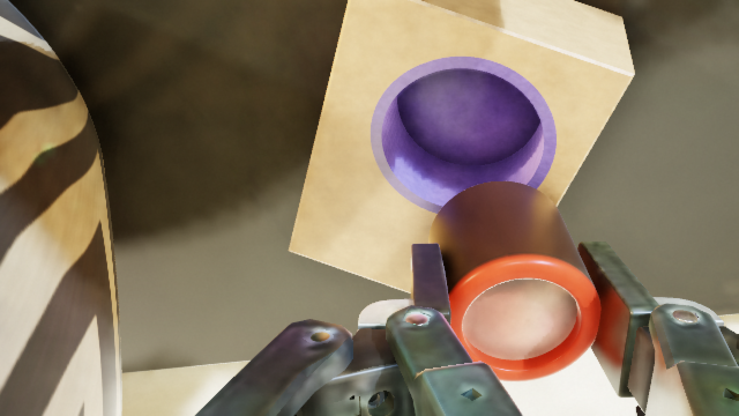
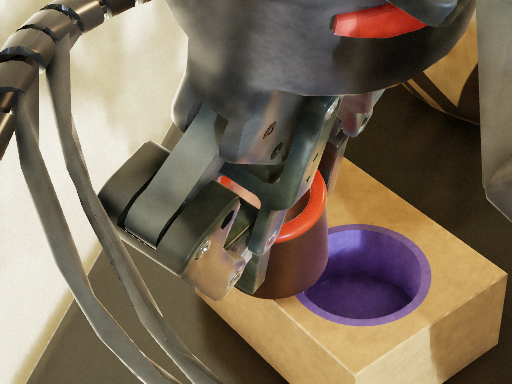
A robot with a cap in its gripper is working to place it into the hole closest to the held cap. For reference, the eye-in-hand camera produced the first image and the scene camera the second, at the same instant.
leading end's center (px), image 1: [496, 240]
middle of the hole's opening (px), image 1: [460, 144]
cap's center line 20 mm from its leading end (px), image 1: [506, 283]
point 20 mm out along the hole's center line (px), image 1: [451, 186]
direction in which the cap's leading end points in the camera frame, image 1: [0.03, -0.51, 0.86]
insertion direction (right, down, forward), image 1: [0.22, -0.60, 0.77]
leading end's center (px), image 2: [273, 252]
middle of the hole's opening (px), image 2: [359, 272]
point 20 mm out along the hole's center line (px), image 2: [359, 230]
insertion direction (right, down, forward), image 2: [0.06, 0.76, 0.65]
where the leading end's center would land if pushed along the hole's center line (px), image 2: [273, 262]
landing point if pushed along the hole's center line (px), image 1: [497, 229]

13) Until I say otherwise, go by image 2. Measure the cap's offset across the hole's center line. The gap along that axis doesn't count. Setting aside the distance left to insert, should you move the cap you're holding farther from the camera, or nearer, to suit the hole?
Nearer

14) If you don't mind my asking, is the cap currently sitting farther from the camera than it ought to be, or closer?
farther

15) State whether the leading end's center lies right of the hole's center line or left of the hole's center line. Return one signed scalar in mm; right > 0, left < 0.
-29.7

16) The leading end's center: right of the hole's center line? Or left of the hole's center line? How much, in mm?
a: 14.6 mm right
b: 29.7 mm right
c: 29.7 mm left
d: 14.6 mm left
c

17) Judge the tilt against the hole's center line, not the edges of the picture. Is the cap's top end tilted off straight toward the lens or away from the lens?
Toward the lens, 13 degrees.

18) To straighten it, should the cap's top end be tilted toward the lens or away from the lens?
Away from the lens, 13 degrees.

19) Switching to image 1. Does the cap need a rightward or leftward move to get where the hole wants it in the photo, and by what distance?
Leftward, 13.4 mm

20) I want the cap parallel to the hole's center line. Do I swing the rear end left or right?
left

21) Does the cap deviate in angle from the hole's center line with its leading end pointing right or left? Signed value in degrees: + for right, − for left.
-11
